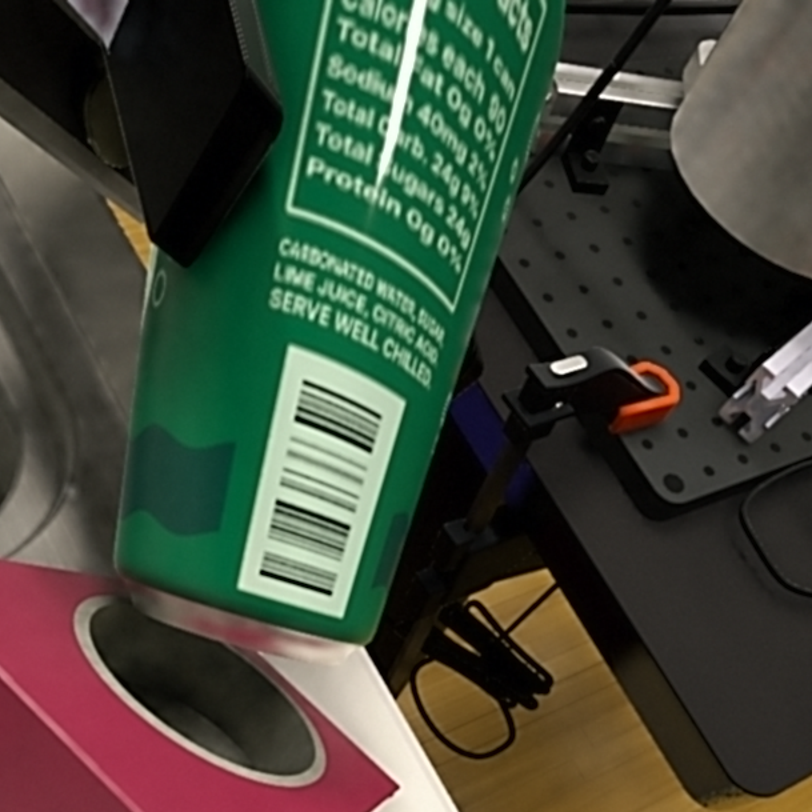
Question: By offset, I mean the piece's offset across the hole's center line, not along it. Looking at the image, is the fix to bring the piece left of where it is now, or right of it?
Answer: The fix is to bring it right.
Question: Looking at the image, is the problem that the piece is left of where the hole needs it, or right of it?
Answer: It's left of it.
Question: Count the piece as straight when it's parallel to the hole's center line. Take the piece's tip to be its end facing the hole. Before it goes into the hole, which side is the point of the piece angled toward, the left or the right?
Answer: It's angled toward the right.
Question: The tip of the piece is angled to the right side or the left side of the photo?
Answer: It is angled to the right side.
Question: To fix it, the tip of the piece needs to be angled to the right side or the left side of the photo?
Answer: It needs to be angled to the left side.
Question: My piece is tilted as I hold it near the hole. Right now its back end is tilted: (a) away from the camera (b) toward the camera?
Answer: a
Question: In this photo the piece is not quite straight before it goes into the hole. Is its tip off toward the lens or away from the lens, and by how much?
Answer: Toward the lens, 11°
